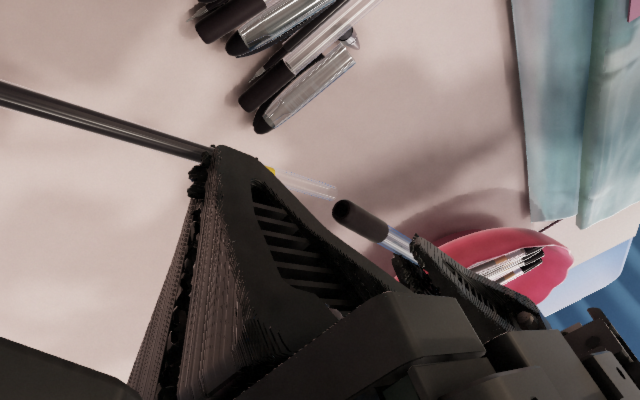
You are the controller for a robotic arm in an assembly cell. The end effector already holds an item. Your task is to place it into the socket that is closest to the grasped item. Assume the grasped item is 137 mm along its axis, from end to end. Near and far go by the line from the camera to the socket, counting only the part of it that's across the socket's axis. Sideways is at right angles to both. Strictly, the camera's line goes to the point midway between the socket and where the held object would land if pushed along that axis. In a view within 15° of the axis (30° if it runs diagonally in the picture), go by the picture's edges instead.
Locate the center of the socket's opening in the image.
(341, 210)

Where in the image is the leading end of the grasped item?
(332, 193)

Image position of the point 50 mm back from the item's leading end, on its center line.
(221, 160)

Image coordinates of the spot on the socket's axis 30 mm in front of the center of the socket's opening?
(287, 177)

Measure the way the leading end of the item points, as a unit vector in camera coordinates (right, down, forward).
[0.66, 0.18, 0.73]

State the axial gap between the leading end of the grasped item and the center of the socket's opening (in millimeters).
2 mm

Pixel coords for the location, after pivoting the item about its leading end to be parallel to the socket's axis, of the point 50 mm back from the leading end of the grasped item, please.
(232, 130)

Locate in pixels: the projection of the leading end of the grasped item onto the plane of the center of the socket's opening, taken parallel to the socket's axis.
(336, 195)

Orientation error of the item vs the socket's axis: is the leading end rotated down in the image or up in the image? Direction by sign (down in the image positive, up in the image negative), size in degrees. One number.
-10

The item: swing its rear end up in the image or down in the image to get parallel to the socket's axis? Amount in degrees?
up, 10°

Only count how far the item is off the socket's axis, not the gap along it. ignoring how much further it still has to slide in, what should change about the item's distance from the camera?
make it closer
